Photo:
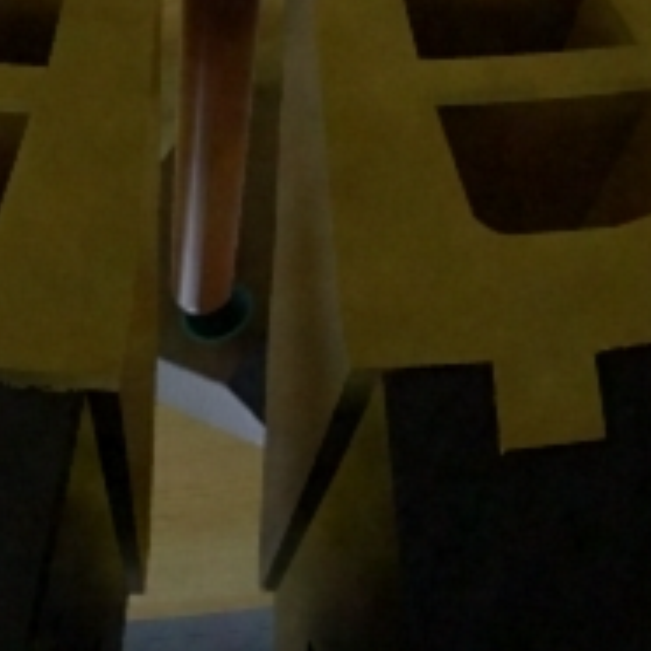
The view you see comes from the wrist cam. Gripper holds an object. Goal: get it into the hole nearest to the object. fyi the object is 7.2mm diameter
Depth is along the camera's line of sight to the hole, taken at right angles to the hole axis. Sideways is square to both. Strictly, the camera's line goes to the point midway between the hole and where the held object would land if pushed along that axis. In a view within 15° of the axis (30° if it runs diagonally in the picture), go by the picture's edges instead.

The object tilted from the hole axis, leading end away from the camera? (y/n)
Yes
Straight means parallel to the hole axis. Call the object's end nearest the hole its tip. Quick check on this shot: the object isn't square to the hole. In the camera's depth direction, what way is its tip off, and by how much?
Away from the camera, 20°
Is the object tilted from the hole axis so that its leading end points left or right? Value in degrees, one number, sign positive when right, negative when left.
-17
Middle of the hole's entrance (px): (217,311)
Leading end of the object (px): (200,295)
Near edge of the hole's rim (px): (233,330)
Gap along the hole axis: 4.7 mm
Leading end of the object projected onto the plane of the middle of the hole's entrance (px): (215,312)
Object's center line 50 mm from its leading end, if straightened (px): (2,44)
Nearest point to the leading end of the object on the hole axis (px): (202,294)
